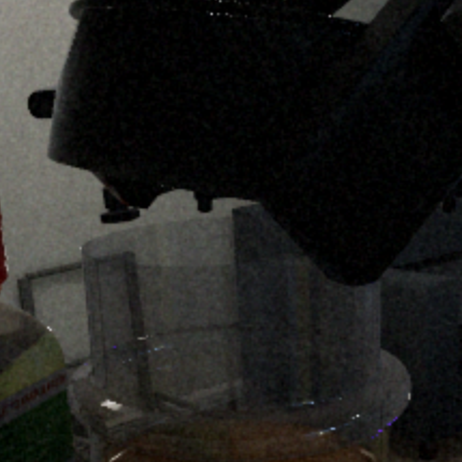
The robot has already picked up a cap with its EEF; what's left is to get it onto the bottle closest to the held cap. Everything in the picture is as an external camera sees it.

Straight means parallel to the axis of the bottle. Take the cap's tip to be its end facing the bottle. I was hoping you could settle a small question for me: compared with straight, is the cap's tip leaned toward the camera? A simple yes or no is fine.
Yes
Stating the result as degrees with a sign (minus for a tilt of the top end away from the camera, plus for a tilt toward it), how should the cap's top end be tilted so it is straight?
+3°
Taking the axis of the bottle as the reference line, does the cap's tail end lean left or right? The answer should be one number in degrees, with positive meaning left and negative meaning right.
-13
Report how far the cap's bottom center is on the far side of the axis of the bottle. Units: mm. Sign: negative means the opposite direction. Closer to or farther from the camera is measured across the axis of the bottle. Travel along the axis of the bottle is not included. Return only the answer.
0.1
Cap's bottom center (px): x=221, y=183
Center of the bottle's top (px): x=231, y=362
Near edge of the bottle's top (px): x=234, y=422
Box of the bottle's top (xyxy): [74, 320, 400, 421]
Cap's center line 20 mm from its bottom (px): x=247, y=49
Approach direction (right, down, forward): [0.09, 0.96, 0.25]
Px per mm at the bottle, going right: 6.2
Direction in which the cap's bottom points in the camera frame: [-0.15, 0.96, 0.25]
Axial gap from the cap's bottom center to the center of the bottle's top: 29.0 mm
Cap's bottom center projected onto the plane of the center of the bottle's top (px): x=228, y=362
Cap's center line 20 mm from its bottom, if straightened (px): x=215, y=48
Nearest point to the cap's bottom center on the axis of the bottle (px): x=224, y=183
